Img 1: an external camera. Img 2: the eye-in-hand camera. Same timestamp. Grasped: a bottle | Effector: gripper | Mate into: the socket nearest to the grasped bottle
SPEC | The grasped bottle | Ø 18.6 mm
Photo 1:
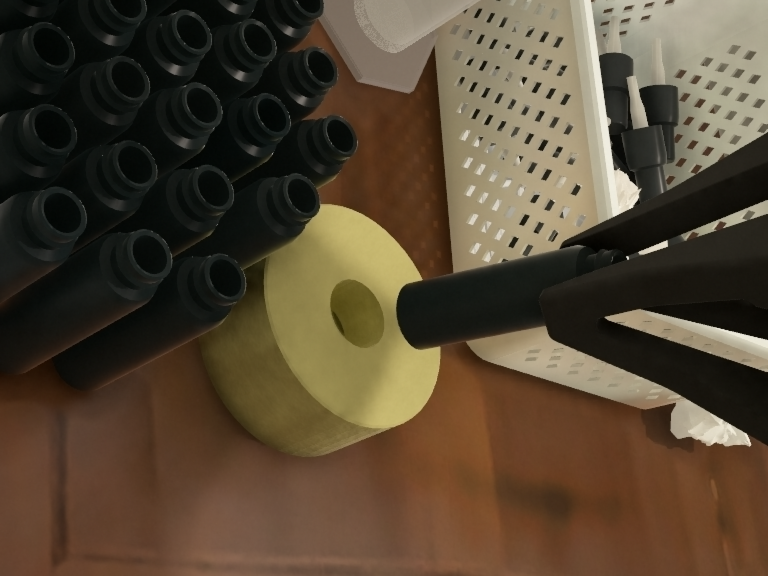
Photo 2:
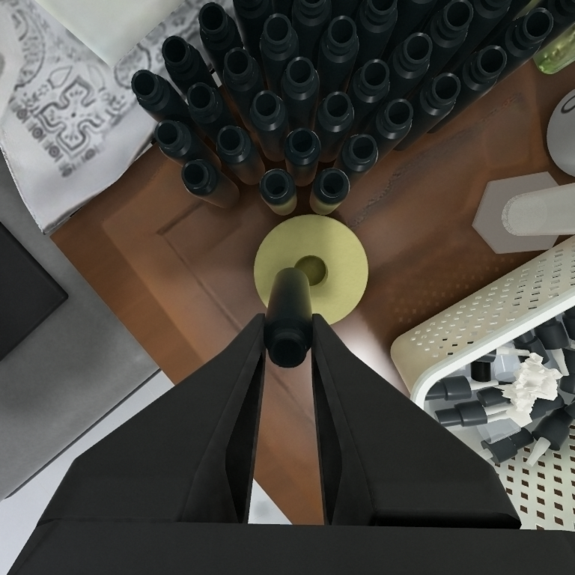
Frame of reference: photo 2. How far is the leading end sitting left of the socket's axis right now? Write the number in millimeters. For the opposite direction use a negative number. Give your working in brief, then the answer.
Leading end at (290, 284), socket at (310, 272)
Gap along the axis ≈ 25.9 mm
Pushed straight in, it lands at (292, 278)
Its miss has a component of 18.2 px left
Scale that way ≈ 1.66 px/mm
Offset = 18.2 / 1.66 = 11.0 mm
Answer: 11.0
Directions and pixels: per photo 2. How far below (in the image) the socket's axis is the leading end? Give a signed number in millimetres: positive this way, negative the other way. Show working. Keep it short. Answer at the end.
Leading end at (290, 284), socket at (310, 272)
Gap along the axis ≈ 25.9 mm
Pushed straight in, it lands at (292, 278)
Its miss has a component of 5.3 px down in the image
Scale that way ≈ 1.65 px/mm
Offset = 5.3 / 1.65 = 3.2 mm
Answer: 3.2
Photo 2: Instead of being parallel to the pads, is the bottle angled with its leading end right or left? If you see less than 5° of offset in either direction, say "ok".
ok
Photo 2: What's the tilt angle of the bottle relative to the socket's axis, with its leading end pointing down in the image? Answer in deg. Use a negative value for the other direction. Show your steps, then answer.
Leading end at (290, 284)
50 mm back along its center line: (288, 332)
If it were straight, that would be at (286, 303)
The difference has a component of 29.4 px down in the image
At about 2.68 px/mm, that's 29.4 / 2.68 = 11.0 mm
Its back end leans asin(11.0 / 50) = 13° that way, so its leading end points up in the image
Answer: -13
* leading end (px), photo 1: (413, 316)
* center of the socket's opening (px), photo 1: (357, 313)
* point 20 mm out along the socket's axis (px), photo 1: (405, 290)
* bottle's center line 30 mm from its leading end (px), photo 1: (507, 297)
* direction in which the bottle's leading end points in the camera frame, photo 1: [-0.81, 0.18, 0.56]
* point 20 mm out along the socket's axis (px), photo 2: (311, 276)
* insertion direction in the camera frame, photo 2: [0.04, -0.15, 0.99]
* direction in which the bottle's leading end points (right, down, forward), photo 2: [0.03, -0.36, 0.93]
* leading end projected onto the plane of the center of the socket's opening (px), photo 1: (351, 346)
